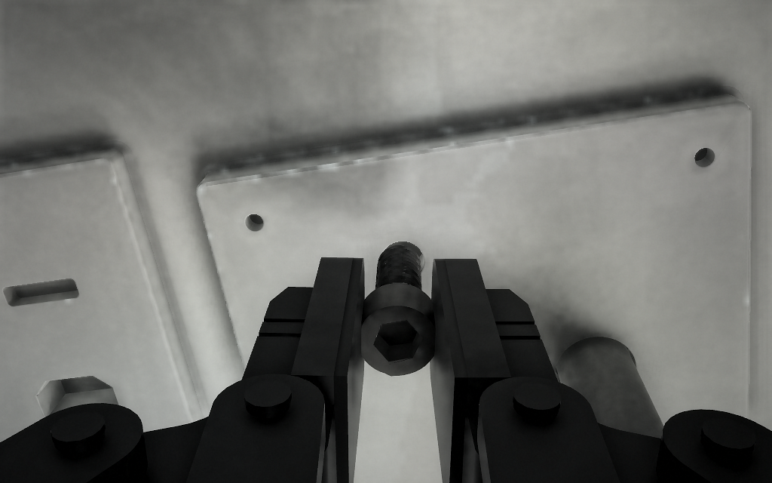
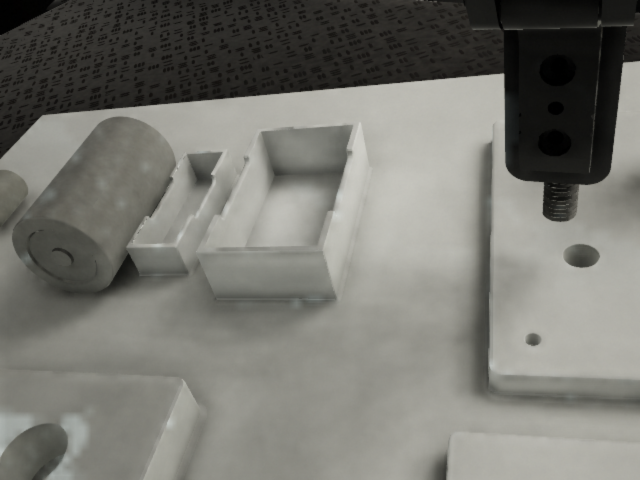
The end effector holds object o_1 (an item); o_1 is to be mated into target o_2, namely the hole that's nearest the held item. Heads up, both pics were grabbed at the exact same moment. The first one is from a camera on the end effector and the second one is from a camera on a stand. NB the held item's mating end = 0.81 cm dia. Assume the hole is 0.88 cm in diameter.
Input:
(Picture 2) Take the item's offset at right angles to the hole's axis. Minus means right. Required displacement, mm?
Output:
-5.7 mm
